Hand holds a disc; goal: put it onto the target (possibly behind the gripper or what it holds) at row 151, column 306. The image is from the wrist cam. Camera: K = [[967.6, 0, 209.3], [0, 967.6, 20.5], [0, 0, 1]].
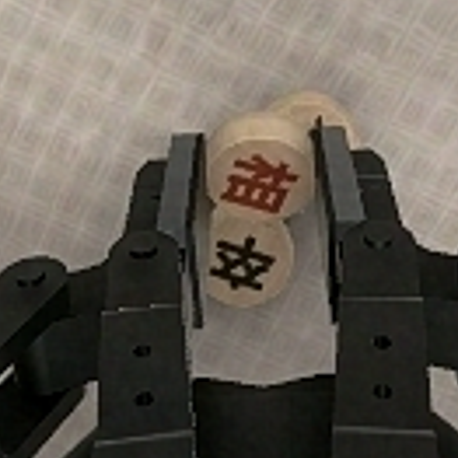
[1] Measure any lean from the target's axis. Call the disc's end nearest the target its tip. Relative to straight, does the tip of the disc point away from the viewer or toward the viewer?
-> toward
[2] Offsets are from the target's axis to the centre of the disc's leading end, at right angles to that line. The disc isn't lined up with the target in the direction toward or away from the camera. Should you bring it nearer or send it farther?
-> Farther
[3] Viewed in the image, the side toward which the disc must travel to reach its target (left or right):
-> Right
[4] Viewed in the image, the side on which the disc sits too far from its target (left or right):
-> Left
